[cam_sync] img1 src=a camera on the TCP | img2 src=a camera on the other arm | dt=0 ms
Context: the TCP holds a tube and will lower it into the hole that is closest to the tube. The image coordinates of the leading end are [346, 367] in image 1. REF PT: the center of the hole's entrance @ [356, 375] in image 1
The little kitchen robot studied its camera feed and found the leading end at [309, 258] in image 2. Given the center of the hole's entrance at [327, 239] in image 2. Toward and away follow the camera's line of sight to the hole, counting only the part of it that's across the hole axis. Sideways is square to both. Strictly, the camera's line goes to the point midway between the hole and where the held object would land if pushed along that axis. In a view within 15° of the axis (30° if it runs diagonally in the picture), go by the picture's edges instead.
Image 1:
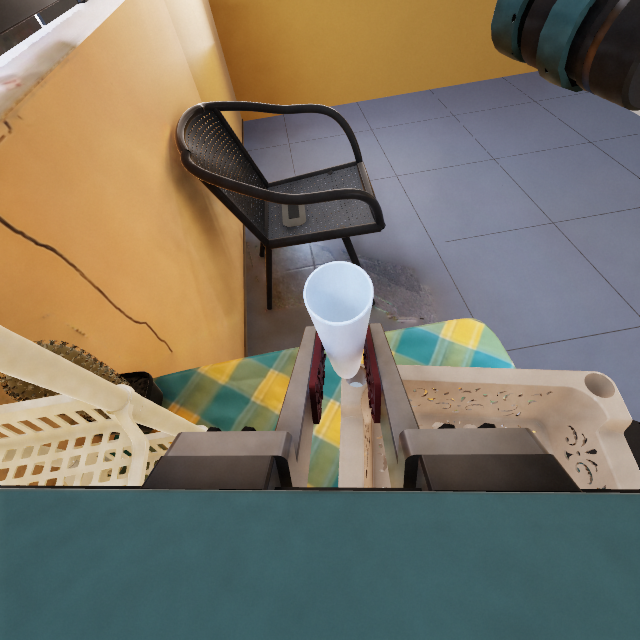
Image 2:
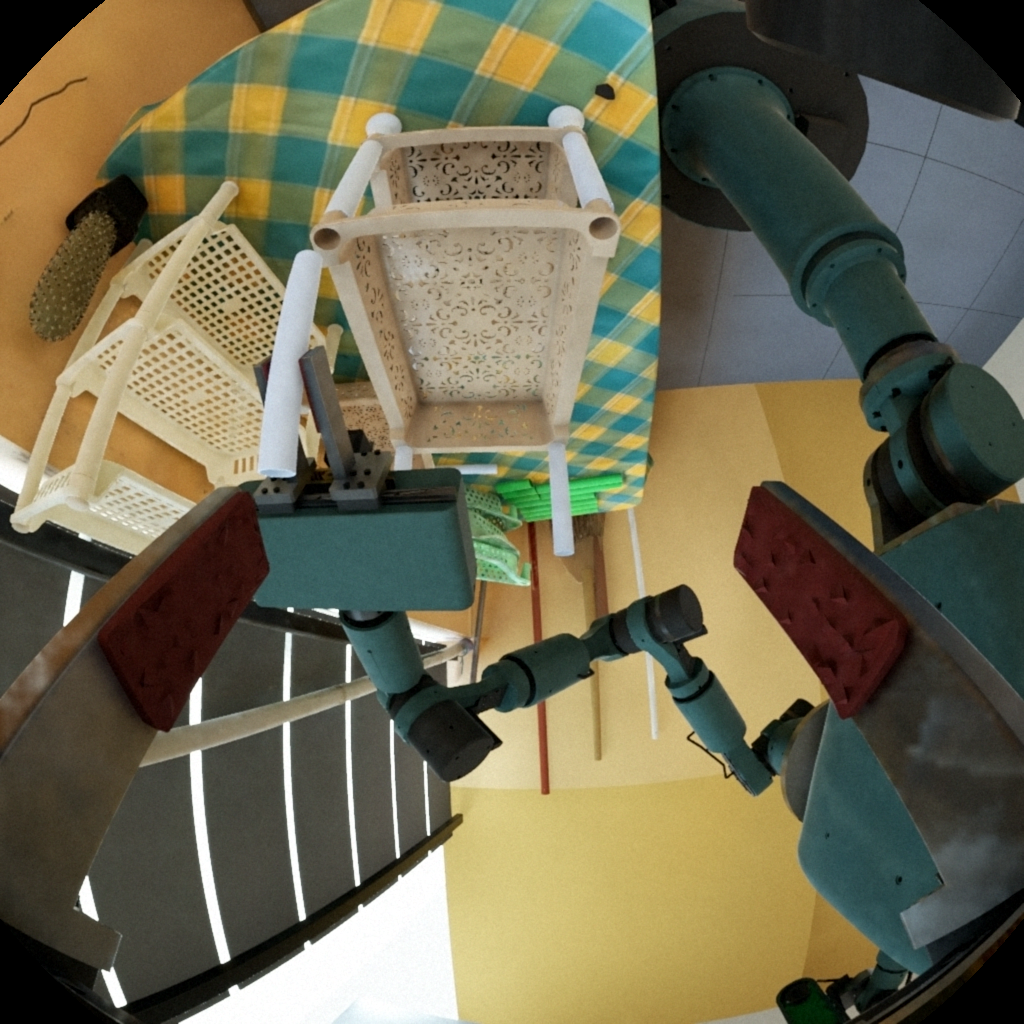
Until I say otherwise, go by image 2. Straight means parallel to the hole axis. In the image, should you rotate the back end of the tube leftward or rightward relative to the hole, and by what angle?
Leftward, 8°

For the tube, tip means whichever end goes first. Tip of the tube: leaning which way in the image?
Left

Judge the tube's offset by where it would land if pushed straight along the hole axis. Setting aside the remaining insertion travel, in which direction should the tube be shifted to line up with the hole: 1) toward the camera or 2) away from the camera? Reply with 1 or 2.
1

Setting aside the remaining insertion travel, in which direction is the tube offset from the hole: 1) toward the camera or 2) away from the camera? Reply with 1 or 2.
2

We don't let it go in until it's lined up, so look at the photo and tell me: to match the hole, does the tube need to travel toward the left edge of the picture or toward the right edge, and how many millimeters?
Toward the right edge, 5.2 mm

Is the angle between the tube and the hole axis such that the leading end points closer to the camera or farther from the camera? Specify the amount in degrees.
Closer, 12°

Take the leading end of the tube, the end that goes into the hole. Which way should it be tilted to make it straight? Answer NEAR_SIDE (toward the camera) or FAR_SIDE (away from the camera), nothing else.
FAR_SIDE
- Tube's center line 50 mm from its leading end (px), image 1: [344, 350]
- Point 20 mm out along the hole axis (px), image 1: [357, 364]
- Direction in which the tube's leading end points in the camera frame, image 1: [0.11, 0.32, 0.94]
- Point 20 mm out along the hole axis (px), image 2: [318, 259]
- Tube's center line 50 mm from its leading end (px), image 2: [293, 335]
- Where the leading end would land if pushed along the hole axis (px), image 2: [316, 241]
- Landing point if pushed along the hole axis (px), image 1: [346, 376]
